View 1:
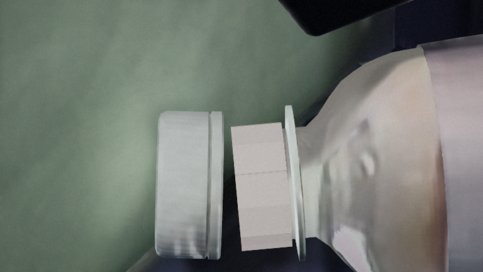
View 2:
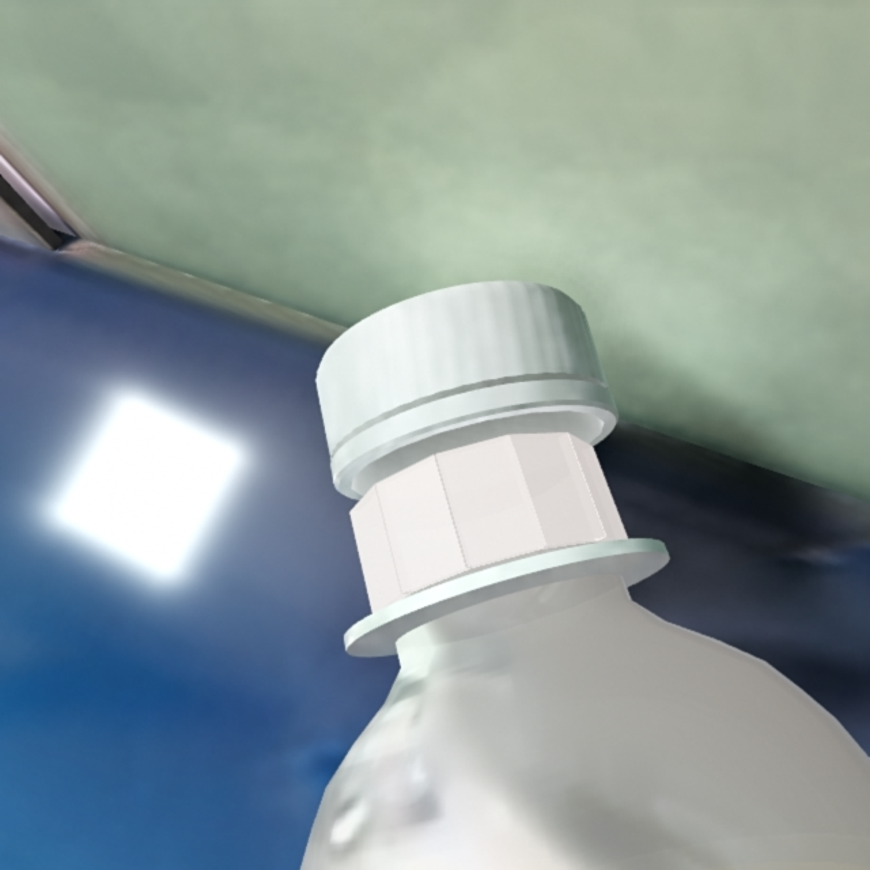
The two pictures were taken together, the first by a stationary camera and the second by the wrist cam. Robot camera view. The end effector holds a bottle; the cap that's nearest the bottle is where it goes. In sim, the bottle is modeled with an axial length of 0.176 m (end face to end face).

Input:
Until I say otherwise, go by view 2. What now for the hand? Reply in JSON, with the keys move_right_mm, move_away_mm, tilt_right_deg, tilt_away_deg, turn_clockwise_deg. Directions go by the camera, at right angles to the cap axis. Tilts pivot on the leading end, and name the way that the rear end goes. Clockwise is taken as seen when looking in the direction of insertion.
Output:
{"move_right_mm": 1.7, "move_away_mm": 0.4, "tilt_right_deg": -3, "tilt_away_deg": 6, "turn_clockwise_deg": 0}
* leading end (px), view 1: (236, 188)
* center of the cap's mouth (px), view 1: (221, 185)
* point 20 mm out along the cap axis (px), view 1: (297, 186)
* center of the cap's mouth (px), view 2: (478, 460)
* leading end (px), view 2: (472, 489)
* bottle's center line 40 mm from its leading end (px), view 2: (571, 819)
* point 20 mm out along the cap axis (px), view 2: (515, 608)
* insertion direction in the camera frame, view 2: [-0.22, -0.93, 0.29]
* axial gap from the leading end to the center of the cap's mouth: 4 mm
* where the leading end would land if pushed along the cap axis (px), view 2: (465, 462)
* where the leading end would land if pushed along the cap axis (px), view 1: (221, 188)
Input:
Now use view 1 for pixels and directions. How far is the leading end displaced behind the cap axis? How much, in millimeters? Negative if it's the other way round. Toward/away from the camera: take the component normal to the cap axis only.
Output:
-2
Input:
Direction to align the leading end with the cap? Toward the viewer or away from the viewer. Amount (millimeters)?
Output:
away, 2 mm
